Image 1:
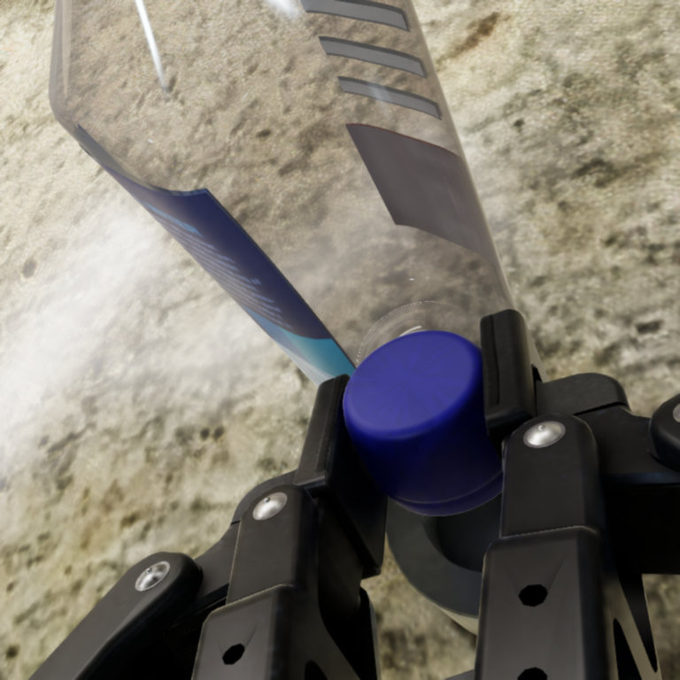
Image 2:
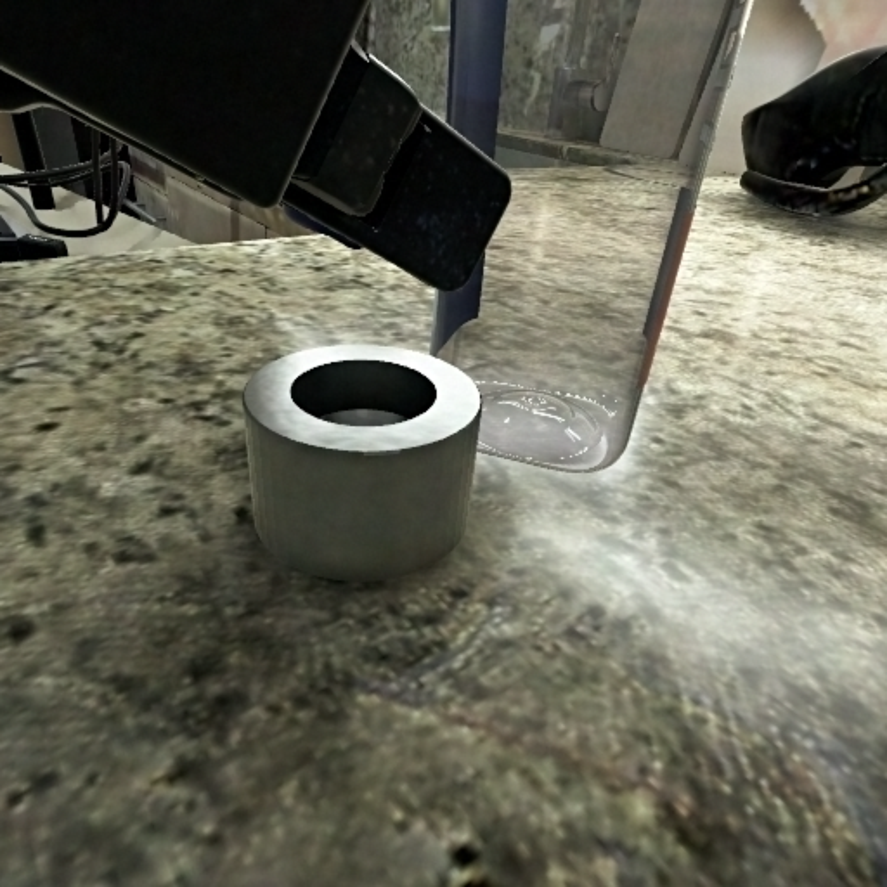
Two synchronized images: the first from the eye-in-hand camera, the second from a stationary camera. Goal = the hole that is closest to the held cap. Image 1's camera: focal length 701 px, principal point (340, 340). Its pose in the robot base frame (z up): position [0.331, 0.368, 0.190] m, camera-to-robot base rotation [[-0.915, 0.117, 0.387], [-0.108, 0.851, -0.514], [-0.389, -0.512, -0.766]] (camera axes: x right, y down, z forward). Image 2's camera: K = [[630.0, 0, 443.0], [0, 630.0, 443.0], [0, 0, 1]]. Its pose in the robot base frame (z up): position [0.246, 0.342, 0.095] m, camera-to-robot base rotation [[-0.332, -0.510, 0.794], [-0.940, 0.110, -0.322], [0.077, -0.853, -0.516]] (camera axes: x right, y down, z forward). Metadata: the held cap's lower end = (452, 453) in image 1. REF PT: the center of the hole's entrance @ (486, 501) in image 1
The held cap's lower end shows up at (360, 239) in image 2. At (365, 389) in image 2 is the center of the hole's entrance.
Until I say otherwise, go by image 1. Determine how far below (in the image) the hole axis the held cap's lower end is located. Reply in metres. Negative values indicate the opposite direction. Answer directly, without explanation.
0.0016
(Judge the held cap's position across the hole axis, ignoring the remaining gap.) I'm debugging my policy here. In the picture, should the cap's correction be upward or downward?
Upward
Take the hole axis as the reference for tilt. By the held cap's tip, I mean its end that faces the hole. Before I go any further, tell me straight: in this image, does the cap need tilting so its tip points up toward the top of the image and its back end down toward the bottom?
Yes
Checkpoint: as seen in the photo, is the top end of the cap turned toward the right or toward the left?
left
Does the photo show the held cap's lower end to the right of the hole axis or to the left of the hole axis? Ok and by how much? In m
Right, 0.0006 m
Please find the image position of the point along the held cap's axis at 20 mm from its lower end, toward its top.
(418, 385)
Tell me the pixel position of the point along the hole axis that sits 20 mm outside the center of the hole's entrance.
(465, 470)
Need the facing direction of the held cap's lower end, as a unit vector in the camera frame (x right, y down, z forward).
[0.41, 0.71, 0.58]
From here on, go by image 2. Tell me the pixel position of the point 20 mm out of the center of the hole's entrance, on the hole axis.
(366, 301)
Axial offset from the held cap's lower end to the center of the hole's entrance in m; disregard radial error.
0.0325 m
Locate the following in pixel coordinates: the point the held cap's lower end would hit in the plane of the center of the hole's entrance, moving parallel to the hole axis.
(359, 391)
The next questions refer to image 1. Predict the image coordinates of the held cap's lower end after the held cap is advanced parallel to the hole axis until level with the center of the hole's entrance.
(490, 508)
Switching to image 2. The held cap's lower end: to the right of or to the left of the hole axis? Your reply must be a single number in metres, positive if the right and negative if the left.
-0.0014
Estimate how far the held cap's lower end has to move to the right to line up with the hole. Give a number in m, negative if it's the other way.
0.0014
